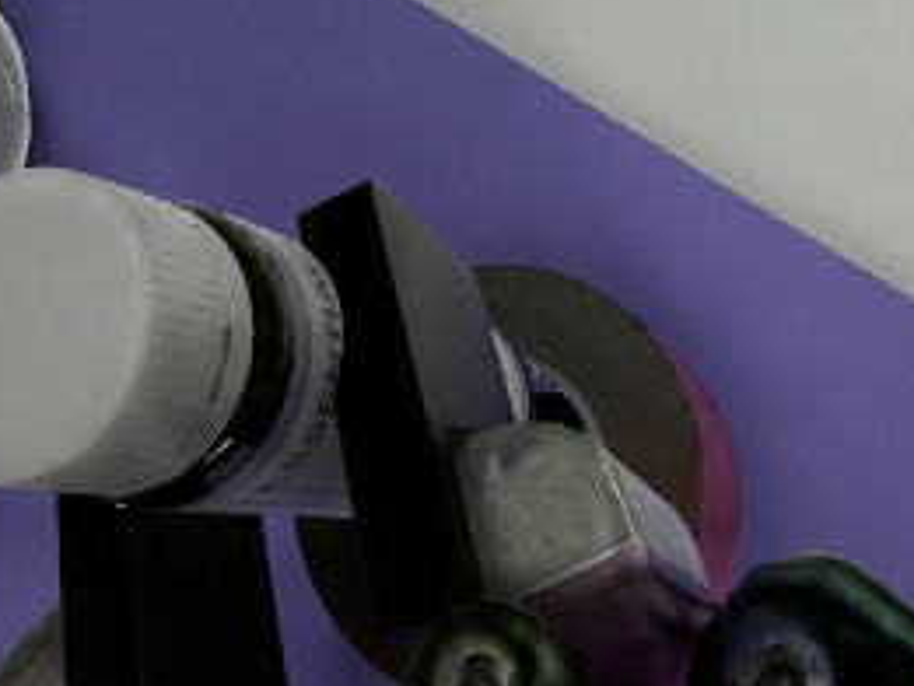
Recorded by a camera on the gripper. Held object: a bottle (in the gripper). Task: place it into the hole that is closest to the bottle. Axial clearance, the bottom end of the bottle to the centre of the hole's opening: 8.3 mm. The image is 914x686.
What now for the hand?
Tilt the bottle's back end 3° toward the top of the picture, pivoting on its leading end. Move the bottle 6 mm toward the bottom of the picture and 4 mm toward the viewer. Then push it straight in.
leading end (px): [442, 413]
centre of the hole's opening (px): [487, 478]
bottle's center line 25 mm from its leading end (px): [349, 392]
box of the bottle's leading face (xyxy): [351, 312, 538, 517]
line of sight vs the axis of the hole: 20°
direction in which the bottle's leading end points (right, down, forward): [0.40, 0.27, 0.88]
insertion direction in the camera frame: [0.40, 0.32, 0.86]
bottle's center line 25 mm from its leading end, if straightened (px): [349, 380]
